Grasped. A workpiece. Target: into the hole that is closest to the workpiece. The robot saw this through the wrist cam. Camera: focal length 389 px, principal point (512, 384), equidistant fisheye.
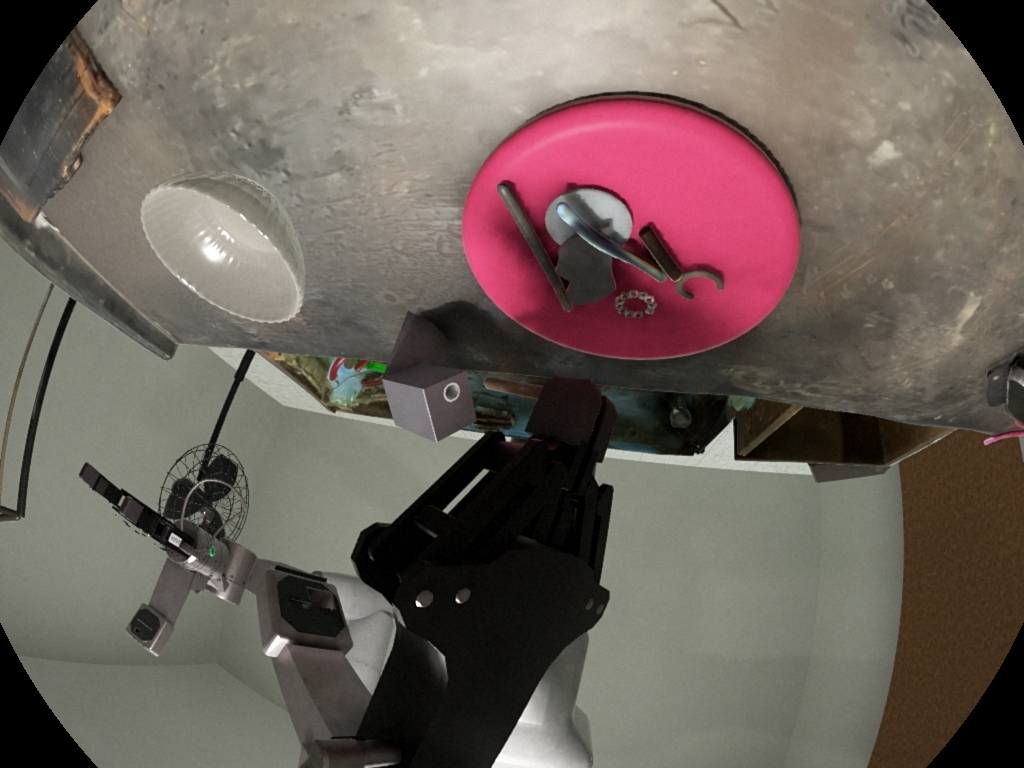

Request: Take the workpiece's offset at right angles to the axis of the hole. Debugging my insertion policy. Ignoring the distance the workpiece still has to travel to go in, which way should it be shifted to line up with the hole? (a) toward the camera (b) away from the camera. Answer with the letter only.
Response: a
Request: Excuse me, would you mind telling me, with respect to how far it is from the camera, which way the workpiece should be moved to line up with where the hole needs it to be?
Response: Nearer the camera
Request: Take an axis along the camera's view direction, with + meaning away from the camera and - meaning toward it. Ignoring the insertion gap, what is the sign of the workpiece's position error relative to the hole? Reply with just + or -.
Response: +
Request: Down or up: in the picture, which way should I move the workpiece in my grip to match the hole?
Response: down
